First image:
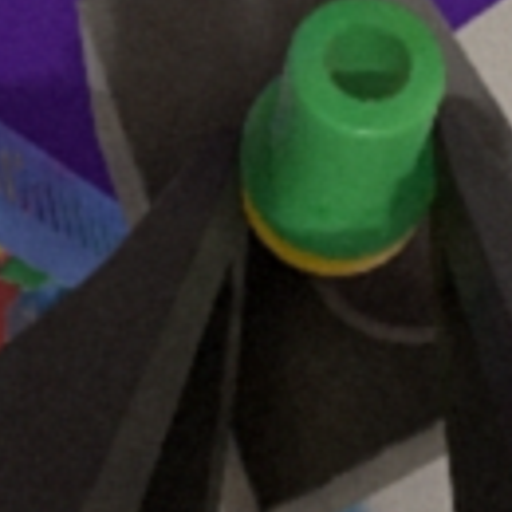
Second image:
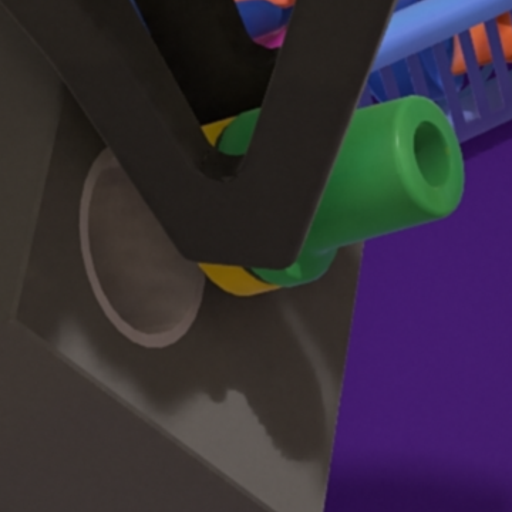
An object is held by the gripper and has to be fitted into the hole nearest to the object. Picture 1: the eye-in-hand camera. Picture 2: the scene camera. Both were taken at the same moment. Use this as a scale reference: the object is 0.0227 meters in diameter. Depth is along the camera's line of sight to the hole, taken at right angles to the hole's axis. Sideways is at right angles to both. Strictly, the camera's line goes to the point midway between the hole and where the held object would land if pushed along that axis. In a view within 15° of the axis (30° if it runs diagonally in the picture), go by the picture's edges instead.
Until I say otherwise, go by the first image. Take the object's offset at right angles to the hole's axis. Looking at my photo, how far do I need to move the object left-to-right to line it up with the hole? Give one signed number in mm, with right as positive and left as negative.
+10.0 mm
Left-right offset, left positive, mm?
10.0 mm
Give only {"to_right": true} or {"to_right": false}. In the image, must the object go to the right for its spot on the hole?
{"to_right": true}
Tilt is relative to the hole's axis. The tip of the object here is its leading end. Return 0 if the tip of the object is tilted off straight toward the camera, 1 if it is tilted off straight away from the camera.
1
